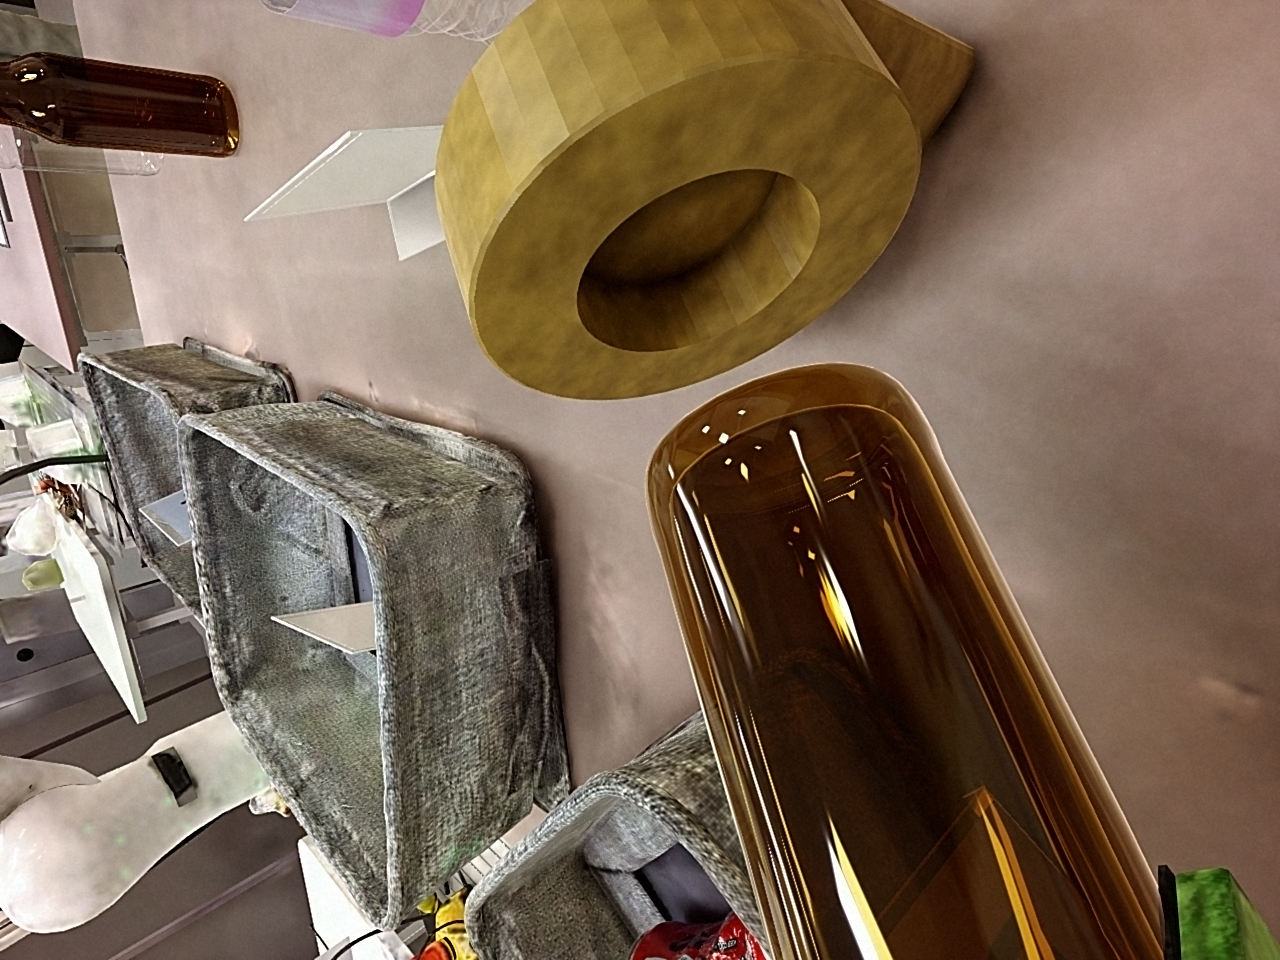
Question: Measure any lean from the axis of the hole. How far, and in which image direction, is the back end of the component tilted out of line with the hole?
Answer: 3° to the left

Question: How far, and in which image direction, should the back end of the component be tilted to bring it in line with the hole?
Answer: 3° to the right

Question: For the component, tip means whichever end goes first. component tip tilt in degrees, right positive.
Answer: 3

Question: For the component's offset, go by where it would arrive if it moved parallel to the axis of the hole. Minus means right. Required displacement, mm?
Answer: -1 mm

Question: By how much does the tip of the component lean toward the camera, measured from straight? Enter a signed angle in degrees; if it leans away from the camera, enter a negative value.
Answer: -6°

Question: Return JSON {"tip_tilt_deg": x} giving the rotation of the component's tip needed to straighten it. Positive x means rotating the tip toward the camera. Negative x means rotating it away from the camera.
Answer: {"tip_tilt_deg": 6}

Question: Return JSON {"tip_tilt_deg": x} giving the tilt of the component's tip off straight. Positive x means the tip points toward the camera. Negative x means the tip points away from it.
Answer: {"tip_tilt_deg": -6}
